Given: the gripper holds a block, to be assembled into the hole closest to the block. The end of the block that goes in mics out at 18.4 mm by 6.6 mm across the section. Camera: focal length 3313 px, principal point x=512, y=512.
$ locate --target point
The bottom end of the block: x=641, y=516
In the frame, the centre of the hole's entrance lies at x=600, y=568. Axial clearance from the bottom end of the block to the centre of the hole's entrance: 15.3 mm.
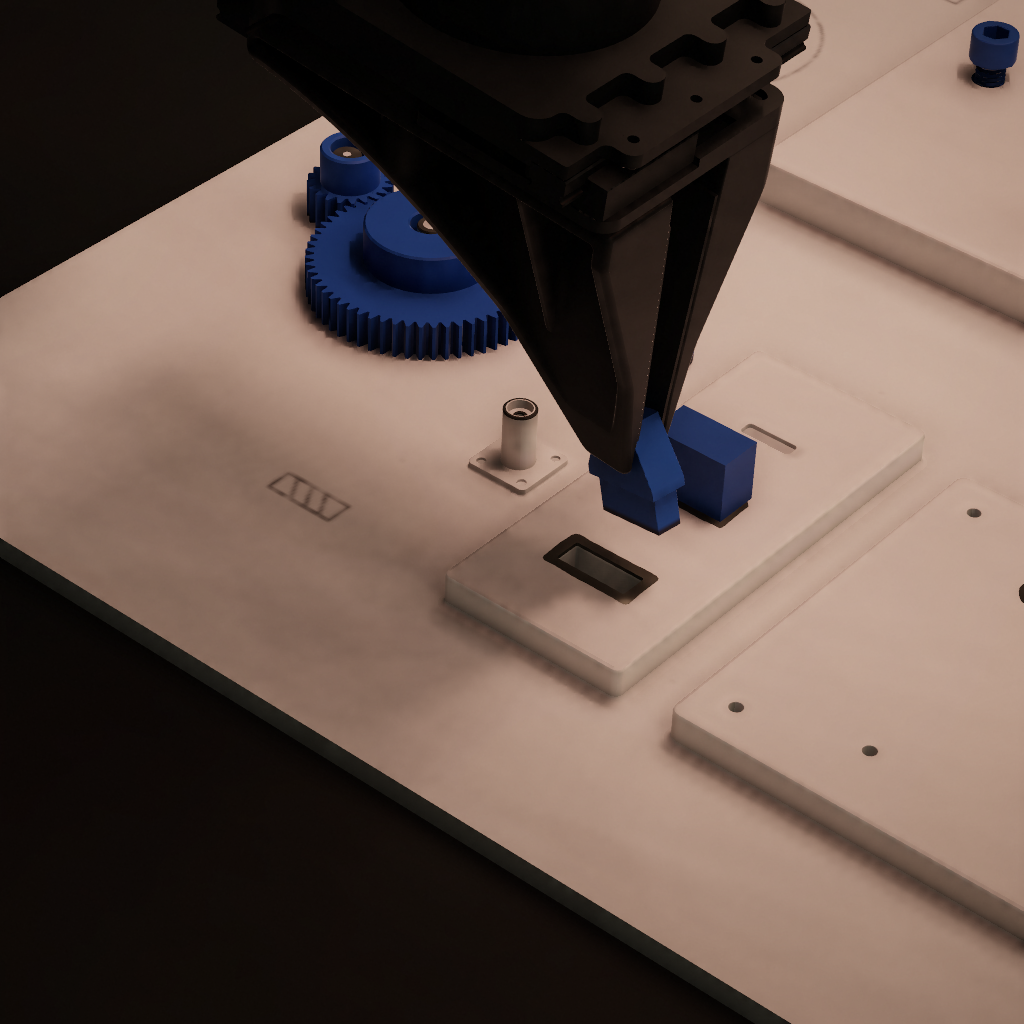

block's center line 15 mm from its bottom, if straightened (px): x=645, y=462
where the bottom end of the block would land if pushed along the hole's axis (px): x=637, y=570

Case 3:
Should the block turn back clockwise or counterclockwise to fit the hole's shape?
counterclockwise
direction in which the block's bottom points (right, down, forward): [0.14, 0.86, 0.50]

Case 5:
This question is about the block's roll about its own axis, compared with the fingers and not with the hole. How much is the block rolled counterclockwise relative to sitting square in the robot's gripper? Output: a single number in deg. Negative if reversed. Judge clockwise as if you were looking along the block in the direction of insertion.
-9

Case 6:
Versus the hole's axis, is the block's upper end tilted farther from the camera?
yes

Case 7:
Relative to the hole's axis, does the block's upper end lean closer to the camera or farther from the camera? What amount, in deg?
farther, 7°
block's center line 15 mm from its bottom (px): x=633, y=457

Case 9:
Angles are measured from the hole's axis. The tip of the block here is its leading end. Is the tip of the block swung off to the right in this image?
Yes.

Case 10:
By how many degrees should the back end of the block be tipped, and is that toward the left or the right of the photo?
10°, toward the right.
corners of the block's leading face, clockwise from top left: x=603, y=509, x=625, y=497, x=680, y=523, x=658, y=535
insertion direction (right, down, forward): [-0.03, 0.79, 0.62]
